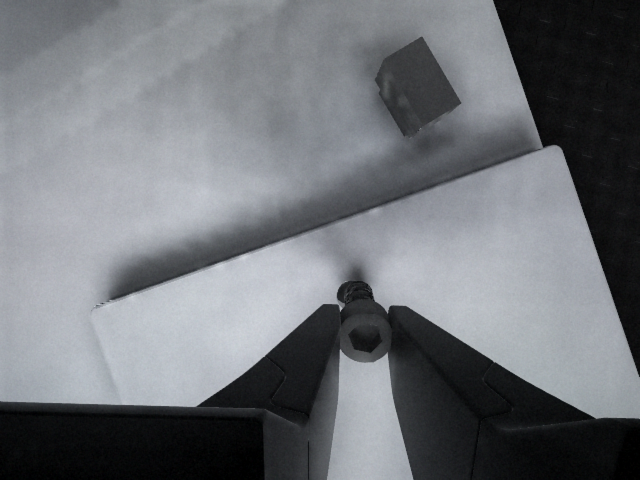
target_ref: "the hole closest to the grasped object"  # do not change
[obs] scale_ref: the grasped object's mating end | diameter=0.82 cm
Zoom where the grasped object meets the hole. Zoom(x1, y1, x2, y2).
zoom(290, 250, 400, 360)
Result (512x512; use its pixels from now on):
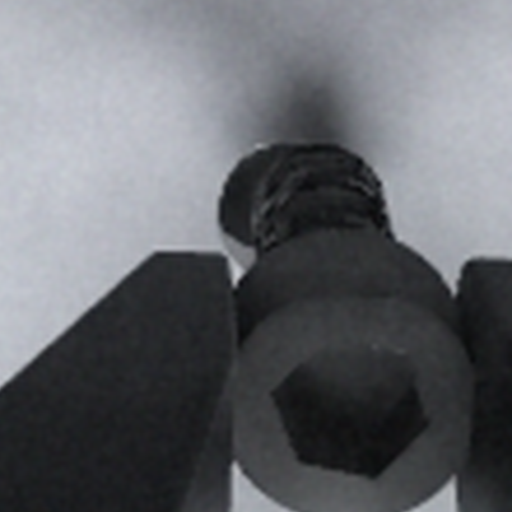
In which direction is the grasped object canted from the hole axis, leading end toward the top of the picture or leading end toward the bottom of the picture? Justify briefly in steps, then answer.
Leading end at (317, 204)
20 mm back along its center line: (339, 338)
If it were straight, that would be at (363, 254)
The difference has a component of 85.9 px toward the bottom of the picture
At about 19.08 px/mm, that's 85.9 / 19.08 = 4.5 mm
Its rear end leans asin(4.5 / 20) = 13° that way, so its leading end points toward the top of the picture
So: Up
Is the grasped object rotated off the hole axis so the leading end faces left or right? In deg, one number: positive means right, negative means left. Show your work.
Leading end at (317, 204)
20 mm back along its center line: (339, 338)
If it were straight, that would be at (363, 254)
The difference has a component of 22.3 px left
At about 19.03 px/mm, that's 22.3 / 19.03 = 1.2 mm
Its rear end leans asin(1.2 / 20) = 3° that way, so its leading end points right
So: 3
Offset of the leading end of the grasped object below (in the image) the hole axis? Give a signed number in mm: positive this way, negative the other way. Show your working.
Leading end at (317, 204), hole at (289, 212)
Gap along the axis ≈ 4.6 mm
Pushed straight in, it lands at (308, 194)
Its miss has a component of 17.7 px toward the top of the picture
Scale that way ≈ 15.57 px/mm
Offset = 17.7 / 15.57 = 1.1 mm
So: -1.1
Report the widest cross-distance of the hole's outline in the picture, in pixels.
141
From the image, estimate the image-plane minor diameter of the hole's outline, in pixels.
137
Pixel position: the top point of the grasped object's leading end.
(318, 140)
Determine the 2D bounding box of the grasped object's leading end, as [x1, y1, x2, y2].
[251, 141, 383, 266]
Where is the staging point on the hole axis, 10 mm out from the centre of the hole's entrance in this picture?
(307, 235)
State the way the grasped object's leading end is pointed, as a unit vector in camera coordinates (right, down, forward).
[0.03, -0.23, 0.97]
